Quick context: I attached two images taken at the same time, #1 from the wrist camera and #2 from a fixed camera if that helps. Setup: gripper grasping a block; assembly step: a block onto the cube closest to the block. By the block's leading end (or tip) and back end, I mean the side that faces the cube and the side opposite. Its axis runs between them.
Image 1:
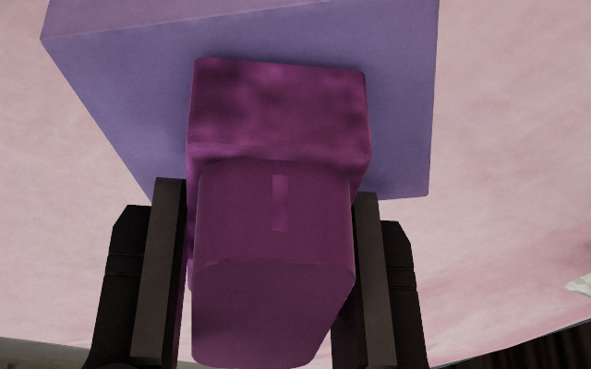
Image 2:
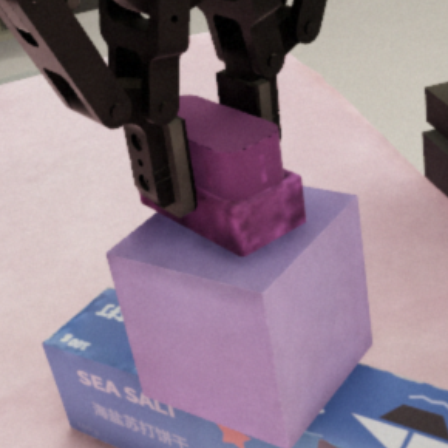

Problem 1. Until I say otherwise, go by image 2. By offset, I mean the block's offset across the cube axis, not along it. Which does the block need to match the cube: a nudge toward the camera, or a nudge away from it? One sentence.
It needs a nudge toward the camera.
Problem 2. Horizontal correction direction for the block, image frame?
right
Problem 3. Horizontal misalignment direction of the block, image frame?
left
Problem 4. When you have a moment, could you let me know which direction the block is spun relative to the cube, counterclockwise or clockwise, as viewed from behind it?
Clockwise
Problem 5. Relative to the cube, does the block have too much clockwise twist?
Yes.
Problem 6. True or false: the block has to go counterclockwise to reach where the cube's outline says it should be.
True.
